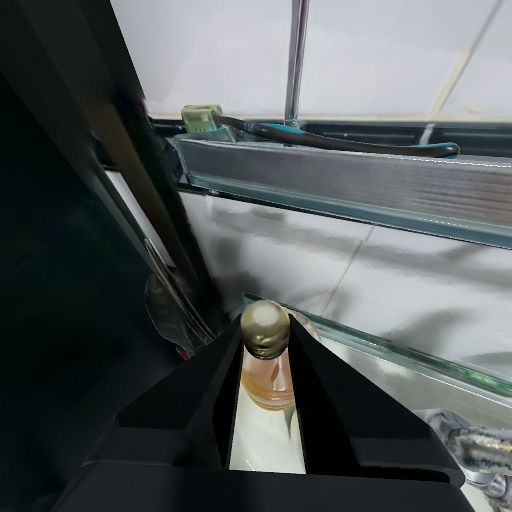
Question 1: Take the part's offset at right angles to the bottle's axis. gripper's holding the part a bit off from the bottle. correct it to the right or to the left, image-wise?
to the right
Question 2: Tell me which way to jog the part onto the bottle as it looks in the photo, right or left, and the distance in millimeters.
Right, 9.5 millimeters
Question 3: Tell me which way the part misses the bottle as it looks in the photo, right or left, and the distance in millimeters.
Left, 9.5 millimeters
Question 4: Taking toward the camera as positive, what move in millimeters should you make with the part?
-11.9 mm
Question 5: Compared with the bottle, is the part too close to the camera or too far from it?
Too close
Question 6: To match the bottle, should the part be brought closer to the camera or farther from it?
Farther
